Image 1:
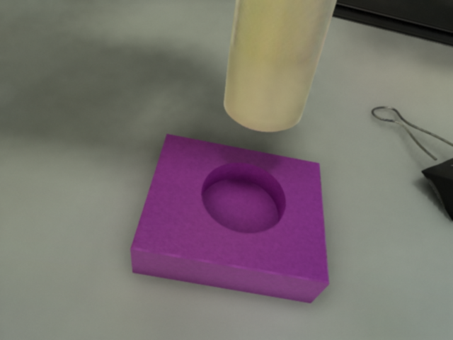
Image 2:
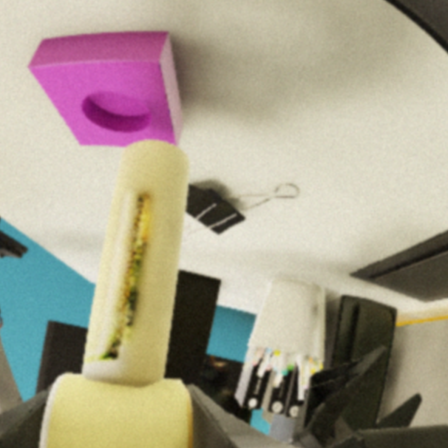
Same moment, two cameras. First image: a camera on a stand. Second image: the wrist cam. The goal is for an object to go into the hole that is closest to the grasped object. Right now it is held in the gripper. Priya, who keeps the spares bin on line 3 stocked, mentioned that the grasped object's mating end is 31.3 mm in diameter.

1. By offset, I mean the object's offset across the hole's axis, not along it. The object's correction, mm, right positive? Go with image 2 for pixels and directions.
-23 mm

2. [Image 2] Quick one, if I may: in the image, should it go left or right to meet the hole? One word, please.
left

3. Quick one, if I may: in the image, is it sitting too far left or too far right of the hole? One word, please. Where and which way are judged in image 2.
right

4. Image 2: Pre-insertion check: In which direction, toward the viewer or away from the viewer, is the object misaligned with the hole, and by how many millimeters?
Toward the viewer, 8 mm

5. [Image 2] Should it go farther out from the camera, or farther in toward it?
Farther out from the camera, 8 mm.

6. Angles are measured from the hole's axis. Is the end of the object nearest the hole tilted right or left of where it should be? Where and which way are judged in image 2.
left

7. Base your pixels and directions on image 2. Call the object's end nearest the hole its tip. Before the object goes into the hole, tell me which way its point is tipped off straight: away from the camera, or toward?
Away

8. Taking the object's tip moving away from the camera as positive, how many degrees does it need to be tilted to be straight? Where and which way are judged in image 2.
-5.9°
